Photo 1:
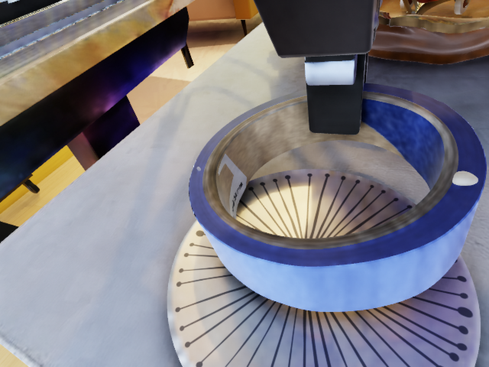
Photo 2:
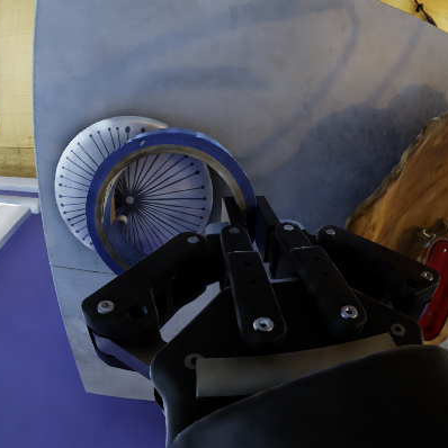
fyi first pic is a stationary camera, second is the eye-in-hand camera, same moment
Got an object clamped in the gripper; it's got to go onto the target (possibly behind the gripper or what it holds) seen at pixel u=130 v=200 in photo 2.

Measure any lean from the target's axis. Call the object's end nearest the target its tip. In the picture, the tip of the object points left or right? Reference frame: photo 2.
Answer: right
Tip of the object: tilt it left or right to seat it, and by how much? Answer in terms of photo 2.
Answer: Left by 2°
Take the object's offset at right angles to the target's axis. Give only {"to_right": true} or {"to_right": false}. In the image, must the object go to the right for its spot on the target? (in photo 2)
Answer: {"to_right": false}
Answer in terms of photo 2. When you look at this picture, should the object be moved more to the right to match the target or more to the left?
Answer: left
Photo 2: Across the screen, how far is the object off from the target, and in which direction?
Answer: 26 mm to the right
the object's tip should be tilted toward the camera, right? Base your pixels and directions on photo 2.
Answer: yes
